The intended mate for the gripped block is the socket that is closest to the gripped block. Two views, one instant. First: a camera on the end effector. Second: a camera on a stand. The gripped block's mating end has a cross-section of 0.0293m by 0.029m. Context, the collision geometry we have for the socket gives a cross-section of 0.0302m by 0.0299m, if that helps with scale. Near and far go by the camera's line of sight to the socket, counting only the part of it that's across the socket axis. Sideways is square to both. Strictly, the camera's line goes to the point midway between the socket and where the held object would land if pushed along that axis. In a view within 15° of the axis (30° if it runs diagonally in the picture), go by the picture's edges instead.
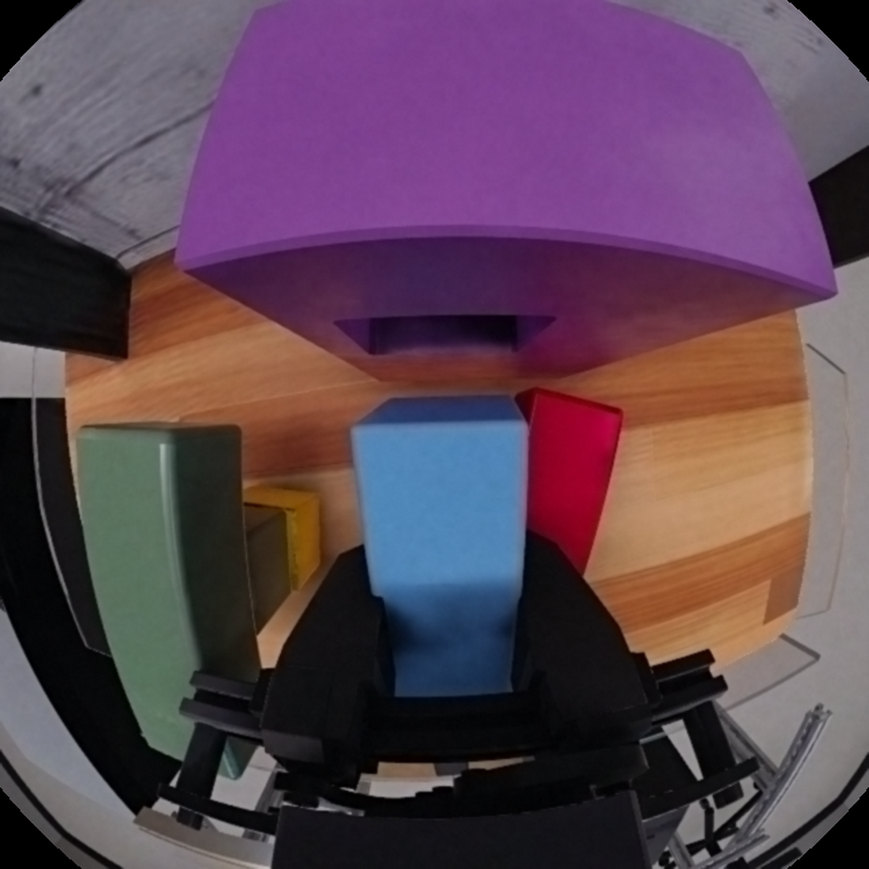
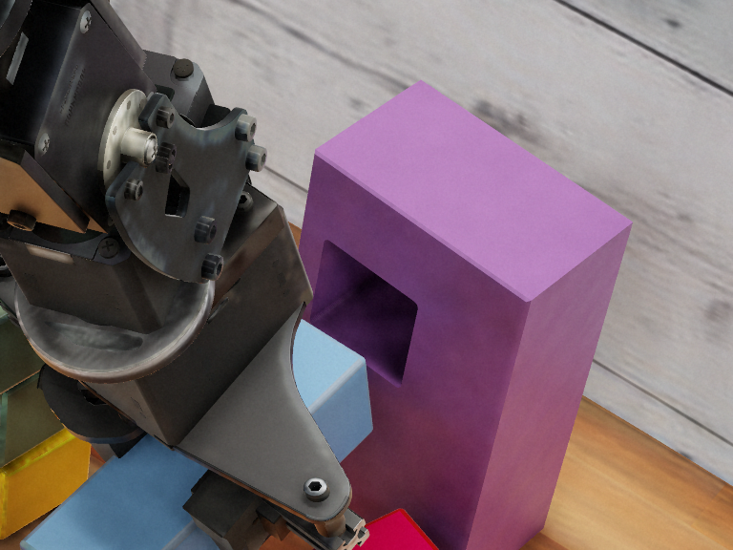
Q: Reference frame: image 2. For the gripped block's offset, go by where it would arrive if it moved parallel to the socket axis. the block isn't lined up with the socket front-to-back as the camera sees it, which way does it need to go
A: forward, toward the camera
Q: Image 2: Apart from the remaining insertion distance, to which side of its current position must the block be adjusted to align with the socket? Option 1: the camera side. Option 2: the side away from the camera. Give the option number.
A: 1
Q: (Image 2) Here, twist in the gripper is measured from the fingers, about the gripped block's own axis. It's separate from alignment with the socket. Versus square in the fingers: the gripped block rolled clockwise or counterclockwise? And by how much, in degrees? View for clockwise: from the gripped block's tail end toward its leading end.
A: 6° counterclockwise
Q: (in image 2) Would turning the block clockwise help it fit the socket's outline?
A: Yes.
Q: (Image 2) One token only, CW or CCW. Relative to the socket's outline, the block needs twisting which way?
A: CW
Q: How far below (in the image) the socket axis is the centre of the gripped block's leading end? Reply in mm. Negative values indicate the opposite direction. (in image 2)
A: +5
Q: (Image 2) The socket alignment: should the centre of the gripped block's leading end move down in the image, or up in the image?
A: Up
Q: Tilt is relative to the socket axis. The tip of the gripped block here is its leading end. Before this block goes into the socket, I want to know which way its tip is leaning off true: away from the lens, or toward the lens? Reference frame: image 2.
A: Toward the lens
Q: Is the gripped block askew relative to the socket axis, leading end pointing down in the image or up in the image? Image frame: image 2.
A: Up
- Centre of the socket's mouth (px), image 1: (444, 338)
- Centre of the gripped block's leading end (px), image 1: (443, 406)
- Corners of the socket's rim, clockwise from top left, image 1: (329, 320), (559, 316), (516, 352), (370, 355)
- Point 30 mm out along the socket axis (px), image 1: (447, 518)
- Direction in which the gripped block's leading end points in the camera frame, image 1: [-0.05, -0.97, -0.24]
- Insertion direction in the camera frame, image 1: [-0.02, -1.00, -0.05]
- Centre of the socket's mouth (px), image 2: (362, 314)
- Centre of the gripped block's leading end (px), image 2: (326, 365)
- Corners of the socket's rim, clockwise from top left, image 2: (324, 237), (418, 304), (400, 389), (309, 322)
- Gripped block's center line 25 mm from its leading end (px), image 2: (258, 431)
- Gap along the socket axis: 11 mm
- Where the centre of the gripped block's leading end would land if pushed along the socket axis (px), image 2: (355, 344)
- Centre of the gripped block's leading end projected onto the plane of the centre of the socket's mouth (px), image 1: (442, 349)
